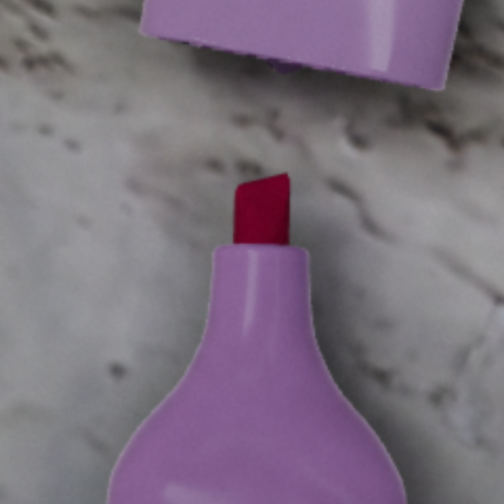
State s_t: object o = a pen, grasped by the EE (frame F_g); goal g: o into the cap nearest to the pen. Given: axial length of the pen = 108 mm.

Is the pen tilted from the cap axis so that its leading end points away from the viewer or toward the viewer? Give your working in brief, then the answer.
If it were straight, the pen would be seen about 94° from end-on
It's seen about 82° from end-on
Its tail end leans 94 - 82 = 12° toward the viewer, so its leading end points away from the viewer
So: away
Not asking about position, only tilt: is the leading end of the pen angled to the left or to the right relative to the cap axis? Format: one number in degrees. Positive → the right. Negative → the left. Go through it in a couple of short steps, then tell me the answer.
Leading end at (262,171)
20 mm back along its center line: (257,443)
If it were straight, that would be at (214,429)
The difference has a component of 44.6 px to the right
At about 13.44 px/mm, that's 44.6 / 13.44 = 3.3 mm
Its tail end leans asin(3.3 / 20) = 9° that way, so its leading end points to the left
So: -9
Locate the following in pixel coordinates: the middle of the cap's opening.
(290,62)
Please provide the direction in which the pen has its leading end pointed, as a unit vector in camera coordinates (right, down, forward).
[0.03, -0.98, 0.20]
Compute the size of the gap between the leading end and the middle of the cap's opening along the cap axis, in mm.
8.6 mm
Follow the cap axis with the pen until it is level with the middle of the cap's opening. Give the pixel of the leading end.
(283,61)
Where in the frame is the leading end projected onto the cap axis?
(269,171)
